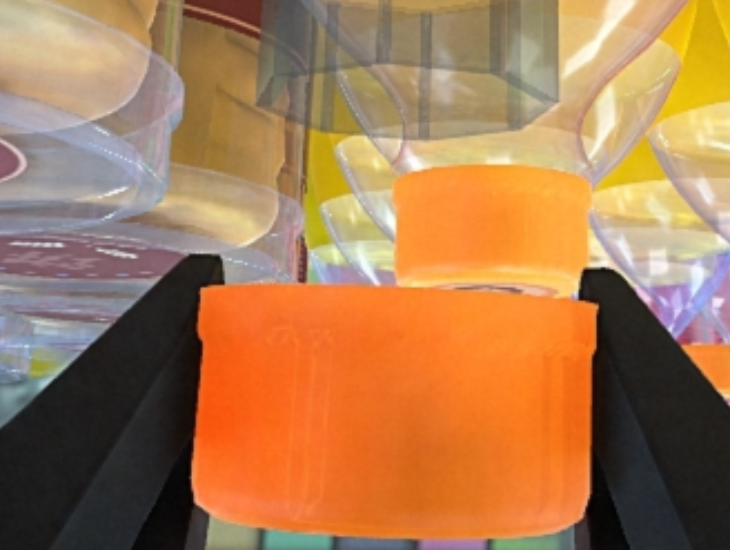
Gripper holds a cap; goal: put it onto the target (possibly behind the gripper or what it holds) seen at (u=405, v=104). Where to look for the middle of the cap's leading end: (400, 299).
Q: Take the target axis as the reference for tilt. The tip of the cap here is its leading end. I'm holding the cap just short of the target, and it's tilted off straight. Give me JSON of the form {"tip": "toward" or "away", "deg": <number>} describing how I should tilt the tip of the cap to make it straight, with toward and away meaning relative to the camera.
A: {"tip": "away", "deg": 4}

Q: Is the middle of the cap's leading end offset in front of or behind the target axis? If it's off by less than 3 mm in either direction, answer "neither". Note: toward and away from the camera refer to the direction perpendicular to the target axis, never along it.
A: neither

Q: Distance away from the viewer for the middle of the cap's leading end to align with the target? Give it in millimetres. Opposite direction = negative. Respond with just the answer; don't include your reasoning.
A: 2
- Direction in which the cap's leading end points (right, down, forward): [0.04, -0.95, 0.30]
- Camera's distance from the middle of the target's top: 11.5 cm
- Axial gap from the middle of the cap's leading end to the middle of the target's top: 17 mm
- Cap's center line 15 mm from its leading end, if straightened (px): (394, 503)
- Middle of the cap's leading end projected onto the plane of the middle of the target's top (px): (406, 97)
